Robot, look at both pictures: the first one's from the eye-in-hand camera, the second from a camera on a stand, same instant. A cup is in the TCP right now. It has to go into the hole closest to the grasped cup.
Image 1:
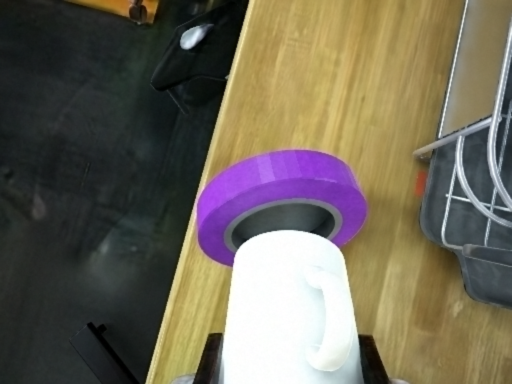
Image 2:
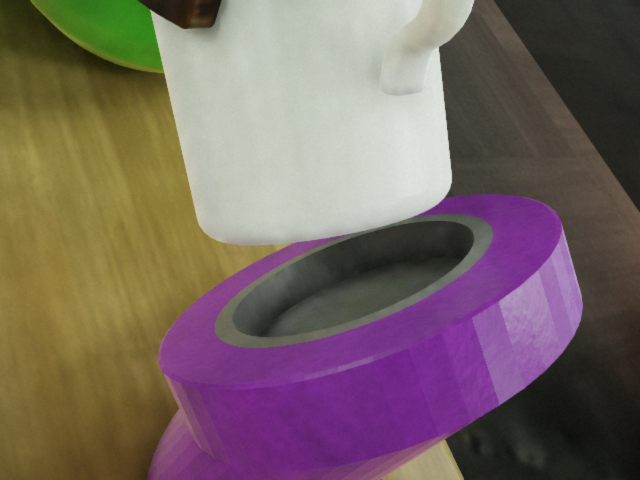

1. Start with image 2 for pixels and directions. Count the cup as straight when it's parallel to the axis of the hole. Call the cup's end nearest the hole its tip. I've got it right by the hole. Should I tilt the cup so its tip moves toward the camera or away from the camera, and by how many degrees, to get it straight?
Tip away from the camera, 4°

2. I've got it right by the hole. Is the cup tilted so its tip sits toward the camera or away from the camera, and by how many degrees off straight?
Tip toward the camera, 4°

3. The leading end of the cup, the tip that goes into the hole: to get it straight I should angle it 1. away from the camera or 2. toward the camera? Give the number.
1

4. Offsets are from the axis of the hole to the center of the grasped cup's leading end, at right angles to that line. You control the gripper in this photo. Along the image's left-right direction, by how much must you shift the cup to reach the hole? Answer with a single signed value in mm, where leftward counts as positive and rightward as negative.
-0.7 mm

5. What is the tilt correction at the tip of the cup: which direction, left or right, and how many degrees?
Right, 11°
